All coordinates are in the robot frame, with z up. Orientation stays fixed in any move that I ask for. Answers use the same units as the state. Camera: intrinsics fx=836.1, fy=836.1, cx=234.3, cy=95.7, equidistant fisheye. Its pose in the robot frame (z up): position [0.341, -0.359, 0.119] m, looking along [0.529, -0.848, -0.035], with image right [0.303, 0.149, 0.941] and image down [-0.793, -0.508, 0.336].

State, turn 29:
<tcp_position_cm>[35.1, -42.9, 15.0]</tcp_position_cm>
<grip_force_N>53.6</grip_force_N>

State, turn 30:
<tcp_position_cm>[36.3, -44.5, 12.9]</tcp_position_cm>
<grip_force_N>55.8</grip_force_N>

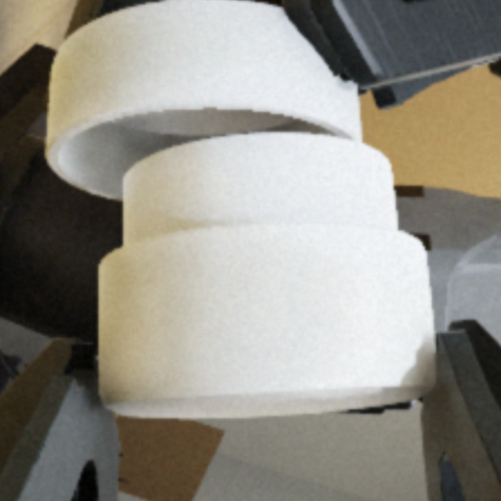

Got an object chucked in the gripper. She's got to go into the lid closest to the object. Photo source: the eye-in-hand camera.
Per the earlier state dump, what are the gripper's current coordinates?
[36.3, -44.5, 12.9]
